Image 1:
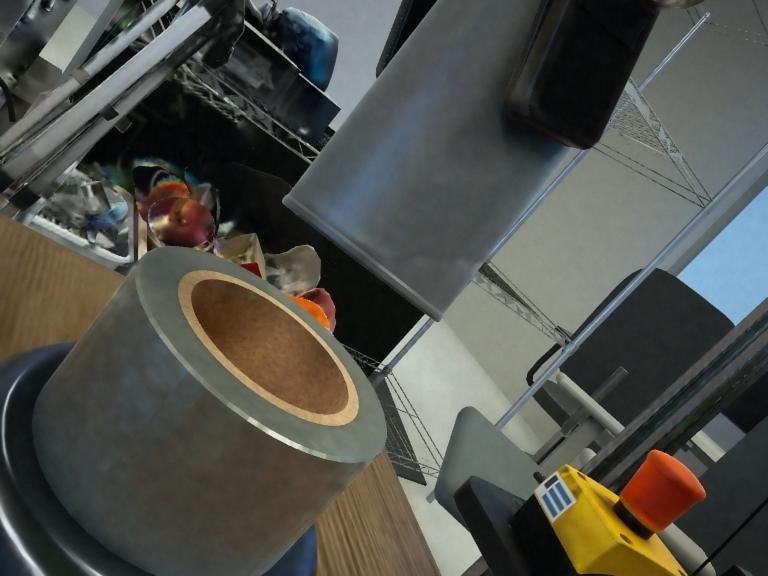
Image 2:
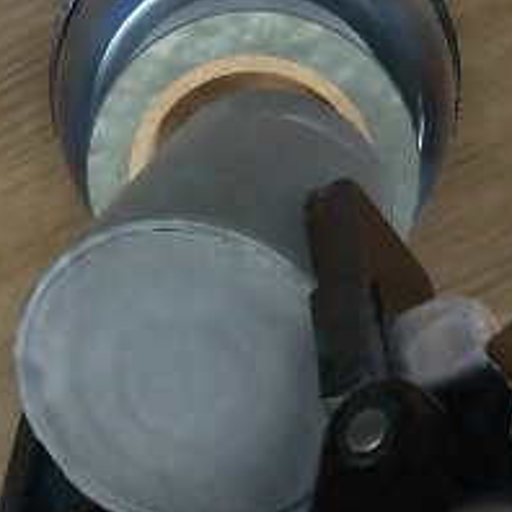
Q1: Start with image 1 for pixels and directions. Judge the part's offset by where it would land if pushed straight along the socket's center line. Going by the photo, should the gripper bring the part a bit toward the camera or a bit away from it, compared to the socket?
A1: A bit away from the camera, 3 mm.

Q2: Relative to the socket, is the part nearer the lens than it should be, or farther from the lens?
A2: Nearer

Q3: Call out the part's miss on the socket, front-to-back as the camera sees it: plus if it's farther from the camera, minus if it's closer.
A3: -3 mm

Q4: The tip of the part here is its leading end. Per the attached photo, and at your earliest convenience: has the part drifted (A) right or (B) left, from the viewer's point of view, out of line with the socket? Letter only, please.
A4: A

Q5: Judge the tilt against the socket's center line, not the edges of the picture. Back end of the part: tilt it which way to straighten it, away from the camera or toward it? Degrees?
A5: Toward the camera, 11°
